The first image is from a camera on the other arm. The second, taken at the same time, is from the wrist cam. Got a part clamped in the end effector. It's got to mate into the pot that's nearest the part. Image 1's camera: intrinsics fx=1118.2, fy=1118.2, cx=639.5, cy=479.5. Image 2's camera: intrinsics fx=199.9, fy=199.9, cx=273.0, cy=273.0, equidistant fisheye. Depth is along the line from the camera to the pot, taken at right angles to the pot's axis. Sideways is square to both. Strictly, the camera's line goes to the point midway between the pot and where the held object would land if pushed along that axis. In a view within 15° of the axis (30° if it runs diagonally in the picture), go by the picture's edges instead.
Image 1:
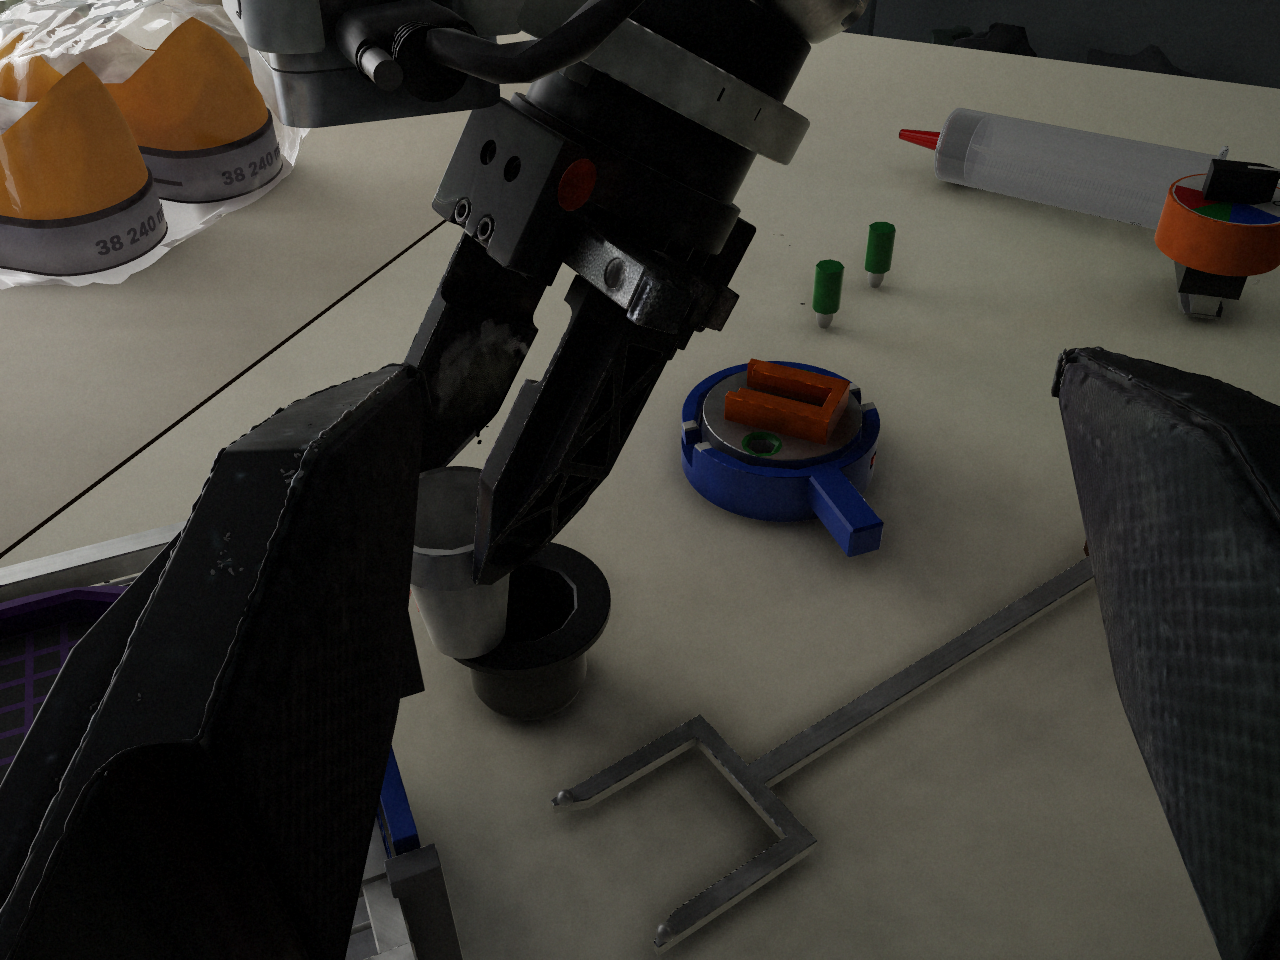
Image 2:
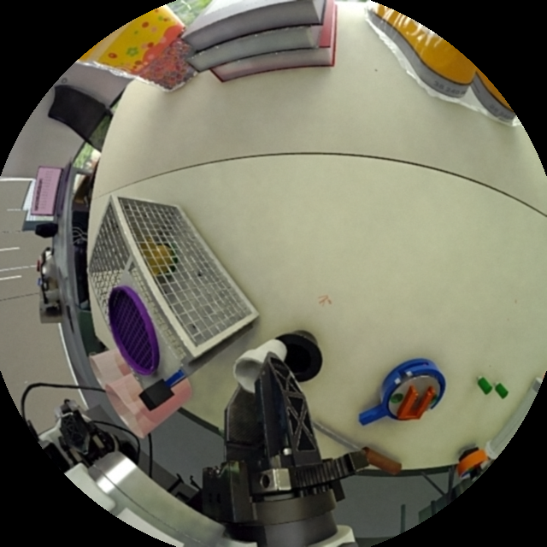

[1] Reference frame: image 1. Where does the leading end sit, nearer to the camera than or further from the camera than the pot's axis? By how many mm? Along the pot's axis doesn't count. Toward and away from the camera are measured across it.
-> Nearer, 9.5 mm
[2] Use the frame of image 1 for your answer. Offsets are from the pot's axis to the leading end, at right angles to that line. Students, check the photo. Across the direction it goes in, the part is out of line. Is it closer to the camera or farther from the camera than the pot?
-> Closer
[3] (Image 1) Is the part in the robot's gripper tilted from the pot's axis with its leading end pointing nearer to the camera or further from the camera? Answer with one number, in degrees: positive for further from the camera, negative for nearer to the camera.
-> 1
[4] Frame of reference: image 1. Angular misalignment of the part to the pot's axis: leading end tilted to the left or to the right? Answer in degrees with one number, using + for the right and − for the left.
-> 0
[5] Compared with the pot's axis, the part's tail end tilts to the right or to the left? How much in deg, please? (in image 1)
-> 0°
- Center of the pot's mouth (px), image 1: [520, 600]
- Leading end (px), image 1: [468, 630]
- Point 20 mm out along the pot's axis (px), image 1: [514, 547]
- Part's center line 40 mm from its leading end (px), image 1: [451, 520]
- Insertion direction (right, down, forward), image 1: [0.02, 0.77, 0.64]
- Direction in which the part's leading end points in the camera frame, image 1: [0.00, 0.76, 0.65]
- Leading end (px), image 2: [275, 349]
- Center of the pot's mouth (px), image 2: [293, 359]
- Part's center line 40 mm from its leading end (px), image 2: [255, 374]
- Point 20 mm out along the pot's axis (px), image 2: [286, 372]
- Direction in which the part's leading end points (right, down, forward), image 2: [0.36, -0.12, 0.92]
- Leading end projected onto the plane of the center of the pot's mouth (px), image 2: [276, 349]
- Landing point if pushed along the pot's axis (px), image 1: [468, 633]
